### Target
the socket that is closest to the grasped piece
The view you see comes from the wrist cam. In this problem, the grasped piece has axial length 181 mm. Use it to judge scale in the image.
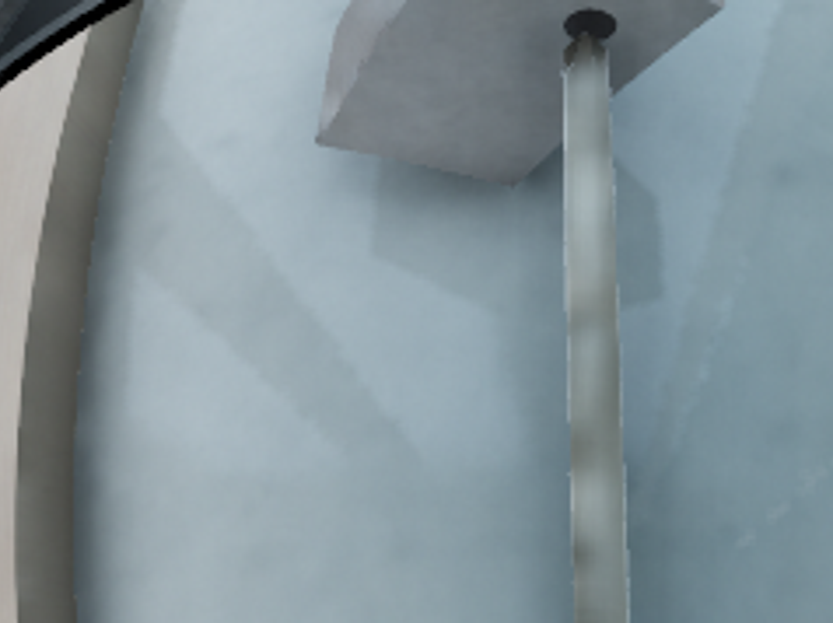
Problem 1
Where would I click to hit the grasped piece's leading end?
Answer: (584, 36)
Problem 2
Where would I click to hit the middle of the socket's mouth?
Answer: (590, 25)
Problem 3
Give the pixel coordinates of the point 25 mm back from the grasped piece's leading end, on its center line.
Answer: (588, 183)
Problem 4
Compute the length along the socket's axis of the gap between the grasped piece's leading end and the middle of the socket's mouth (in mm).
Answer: 2.0
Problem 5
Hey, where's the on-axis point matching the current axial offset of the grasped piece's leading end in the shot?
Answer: (590, 35)
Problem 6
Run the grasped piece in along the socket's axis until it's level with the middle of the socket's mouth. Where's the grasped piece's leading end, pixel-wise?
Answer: (584, 26)
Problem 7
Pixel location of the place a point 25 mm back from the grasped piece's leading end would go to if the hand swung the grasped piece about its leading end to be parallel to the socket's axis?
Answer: (588, 183)
